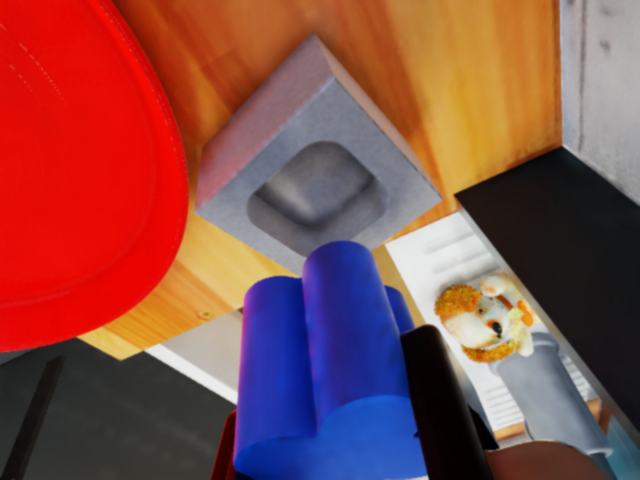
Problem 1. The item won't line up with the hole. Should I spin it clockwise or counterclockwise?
Spin it 10° counterclockwise.
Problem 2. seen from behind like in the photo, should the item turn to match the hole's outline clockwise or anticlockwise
anticlockwise
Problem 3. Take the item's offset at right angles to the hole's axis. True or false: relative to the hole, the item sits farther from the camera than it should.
True
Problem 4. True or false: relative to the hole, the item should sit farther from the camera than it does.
False
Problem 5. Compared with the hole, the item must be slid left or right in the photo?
Right
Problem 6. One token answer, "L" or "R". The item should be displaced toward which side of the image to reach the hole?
R
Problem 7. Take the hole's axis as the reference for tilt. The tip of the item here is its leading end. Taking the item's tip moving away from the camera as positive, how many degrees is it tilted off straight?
6°
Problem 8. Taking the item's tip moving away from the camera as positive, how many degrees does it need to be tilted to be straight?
-6°
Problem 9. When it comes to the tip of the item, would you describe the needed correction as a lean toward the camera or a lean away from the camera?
Toward
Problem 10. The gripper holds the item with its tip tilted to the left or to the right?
The tip is tilted to the right.
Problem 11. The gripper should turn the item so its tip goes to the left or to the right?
So the tip goes to the left.
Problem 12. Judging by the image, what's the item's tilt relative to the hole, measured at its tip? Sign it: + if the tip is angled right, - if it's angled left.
2°
